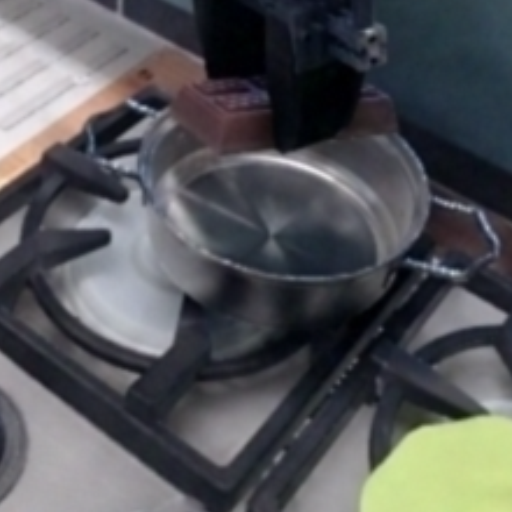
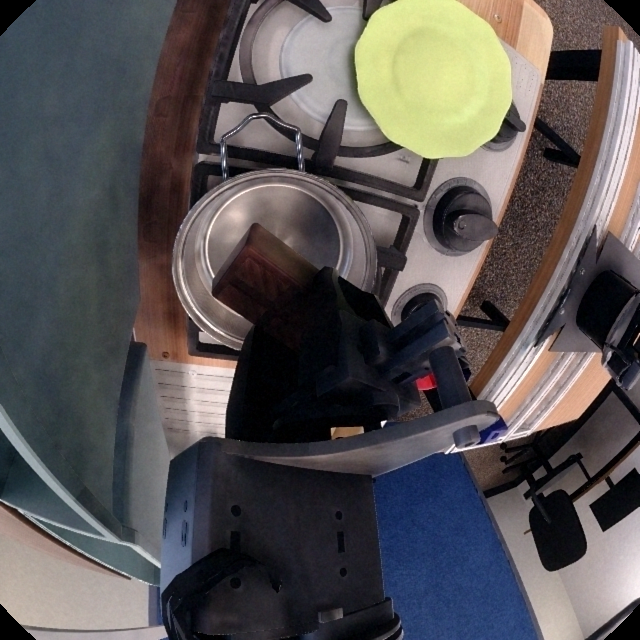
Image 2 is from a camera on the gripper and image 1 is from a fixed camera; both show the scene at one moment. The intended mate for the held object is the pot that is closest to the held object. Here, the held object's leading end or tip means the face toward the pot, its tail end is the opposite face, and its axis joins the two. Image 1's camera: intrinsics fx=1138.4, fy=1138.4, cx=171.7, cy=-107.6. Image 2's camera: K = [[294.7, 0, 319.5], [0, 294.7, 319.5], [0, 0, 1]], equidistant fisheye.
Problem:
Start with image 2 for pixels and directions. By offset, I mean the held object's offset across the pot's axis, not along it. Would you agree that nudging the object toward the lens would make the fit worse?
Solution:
No
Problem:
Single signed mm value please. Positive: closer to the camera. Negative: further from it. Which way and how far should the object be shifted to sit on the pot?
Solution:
1
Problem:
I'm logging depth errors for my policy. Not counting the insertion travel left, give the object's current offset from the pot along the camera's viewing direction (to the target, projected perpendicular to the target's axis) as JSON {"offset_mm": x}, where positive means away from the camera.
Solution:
{"offset_mm": 1}
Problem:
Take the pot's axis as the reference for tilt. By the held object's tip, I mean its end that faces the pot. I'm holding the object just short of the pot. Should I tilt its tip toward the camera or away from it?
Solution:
Away from the camera.
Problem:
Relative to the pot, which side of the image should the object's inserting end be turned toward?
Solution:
Left
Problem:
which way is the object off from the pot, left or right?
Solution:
right
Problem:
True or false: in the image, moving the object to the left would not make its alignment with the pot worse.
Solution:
True
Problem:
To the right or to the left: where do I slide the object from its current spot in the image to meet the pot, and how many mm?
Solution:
To the left, 10 mm
